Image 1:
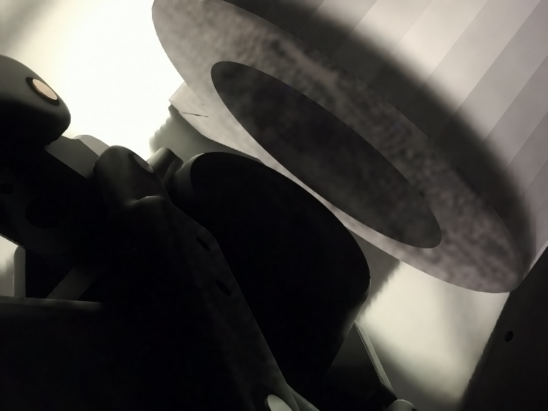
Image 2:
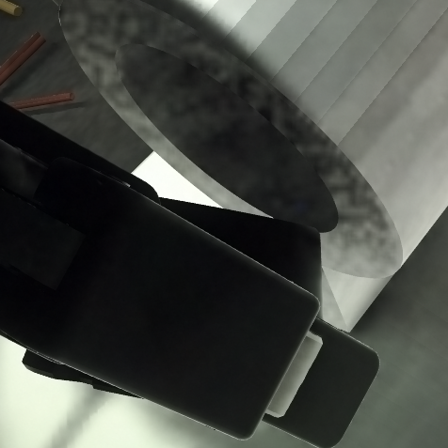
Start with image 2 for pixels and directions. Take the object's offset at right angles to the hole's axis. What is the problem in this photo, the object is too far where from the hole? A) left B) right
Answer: B

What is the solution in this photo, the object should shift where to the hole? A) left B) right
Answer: A

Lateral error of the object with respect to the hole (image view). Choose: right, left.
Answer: Right

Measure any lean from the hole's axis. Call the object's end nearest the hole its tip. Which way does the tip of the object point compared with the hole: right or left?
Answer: Left

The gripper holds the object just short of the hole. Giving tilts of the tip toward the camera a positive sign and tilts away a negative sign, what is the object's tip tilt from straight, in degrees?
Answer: +12°

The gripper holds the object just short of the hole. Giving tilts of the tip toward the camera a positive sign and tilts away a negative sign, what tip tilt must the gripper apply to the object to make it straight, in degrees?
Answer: -12°

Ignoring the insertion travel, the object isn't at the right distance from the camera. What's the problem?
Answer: It's too far from the camera.
